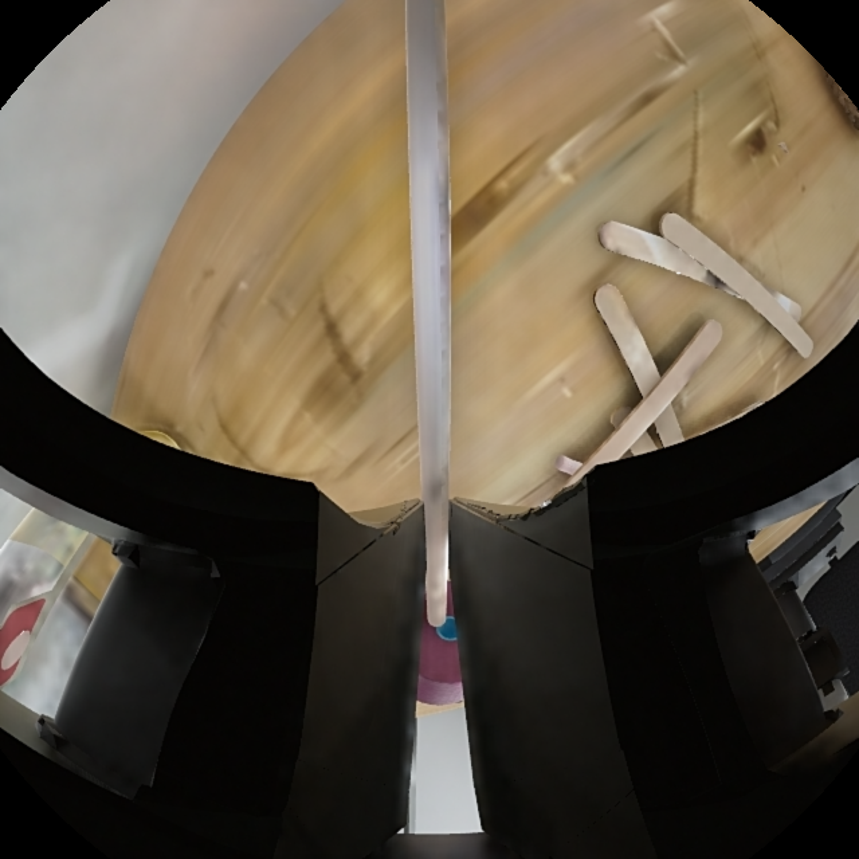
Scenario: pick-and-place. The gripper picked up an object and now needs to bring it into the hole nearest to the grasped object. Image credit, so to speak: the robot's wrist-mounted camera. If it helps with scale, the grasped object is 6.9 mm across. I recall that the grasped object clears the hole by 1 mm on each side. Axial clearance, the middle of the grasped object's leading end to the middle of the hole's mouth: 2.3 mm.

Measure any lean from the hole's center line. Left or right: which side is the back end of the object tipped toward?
Left
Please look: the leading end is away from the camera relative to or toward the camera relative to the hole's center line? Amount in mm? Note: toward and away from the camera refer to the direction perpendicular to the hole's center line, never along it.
0.8 mm away
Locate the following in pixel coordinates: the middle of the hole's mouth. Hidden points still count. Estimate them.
(449, 628)
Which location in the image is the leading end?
(436, 619)
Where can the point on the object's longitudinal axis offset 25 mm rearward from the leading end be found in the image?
(436, 585)
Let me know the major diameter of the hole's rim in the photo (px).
23
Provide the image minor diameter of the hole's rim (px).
20
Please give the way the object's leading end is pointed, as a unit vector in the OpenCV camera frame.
[0.02, 0.84, 0.54]
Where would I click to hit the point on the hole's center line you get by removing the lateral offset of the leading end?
(450, 625)
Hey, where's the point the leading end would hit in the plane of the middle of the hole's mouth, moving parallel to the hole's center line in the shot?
(435, 621)
